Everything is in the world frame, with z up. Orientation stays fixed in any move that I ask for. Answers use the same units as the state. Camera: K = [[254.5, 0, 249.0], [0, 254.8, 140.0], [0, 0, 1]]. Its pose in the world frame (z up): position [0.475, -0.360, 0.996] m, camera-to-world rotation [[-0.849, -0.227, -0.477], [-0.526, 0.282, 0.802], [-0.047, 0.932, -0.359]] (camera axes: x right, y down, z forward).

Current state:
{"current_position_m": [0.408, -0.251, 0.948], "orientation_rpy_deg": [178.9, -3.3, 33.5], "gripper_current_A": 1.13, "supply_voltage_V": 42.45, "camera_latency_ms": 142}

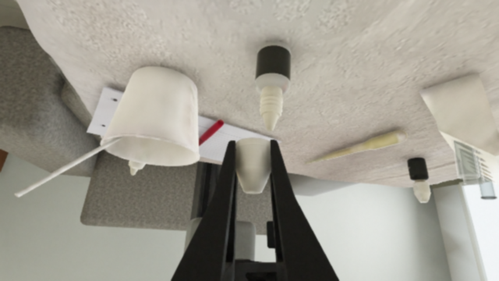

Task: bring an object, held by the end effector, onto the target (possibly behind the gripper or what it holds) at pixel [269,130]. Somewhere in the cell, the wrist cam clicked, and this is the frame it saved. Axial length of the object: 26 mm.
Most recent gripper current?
1.13 A

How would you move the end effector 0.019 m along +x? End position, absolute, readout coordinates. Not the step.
[0.427, -0.251, 0.948]
